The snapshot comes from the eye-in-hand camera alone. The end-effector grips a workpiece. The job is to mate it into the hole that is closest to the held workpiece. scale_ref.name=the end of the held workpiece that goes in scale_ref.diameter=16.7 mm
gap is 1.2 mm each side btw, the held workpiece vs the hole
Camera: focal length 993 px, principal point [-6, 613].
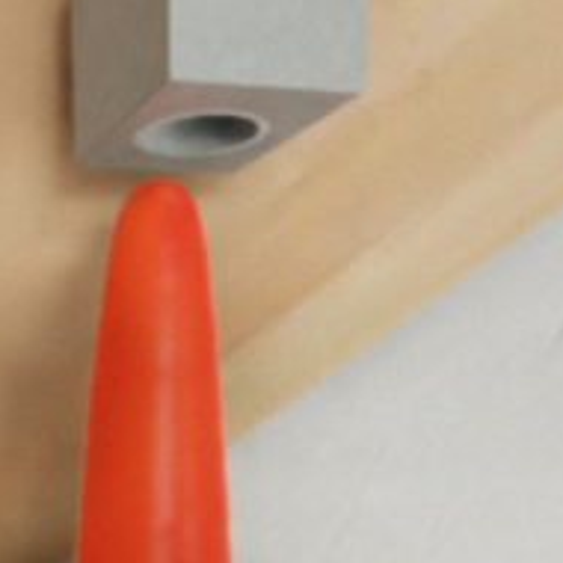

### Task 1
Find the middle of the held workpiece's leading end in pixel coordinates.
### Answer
[158, 178]
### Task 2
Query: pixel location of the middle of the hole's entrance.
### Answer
[200, 135]
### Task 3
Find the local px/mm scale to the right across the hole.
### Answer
6.0
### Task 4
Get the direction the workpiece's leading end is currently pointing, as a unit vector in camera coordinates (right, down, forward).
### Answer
[-0.05, -0.96, -0.26]
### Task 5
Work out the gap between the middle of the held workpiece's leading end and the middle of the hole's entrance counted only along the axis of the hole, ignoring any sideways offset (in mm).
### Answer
5.8
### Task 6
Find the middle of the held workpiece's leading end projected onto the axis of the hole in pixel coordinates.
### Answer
[200, 170]
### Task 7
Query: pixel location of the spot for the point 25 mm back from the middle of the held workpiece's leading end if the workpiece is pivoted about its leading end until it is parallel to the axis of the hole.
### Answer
[159, 326]
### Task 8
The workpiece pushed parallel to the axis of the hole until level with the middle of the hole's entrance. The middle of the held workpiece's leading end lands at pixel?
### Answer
[157, 143]
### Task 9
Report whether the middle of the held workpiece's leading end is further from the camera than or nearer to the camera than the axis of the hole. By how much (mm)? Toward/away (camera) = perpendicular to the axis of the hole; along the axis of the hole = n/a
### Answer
2.5 mm further
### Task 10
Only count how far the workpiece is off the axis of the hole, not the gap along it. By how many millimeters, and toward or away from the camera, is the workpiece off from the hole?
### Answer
2.5 mm away from the camera.
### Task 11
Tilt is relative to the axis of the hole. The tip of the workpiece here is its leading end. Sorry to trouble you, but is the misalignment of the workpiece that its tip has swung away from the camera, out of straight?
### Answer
No
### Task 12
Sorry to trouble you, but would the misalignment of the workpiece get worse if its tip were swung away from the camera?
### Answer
No
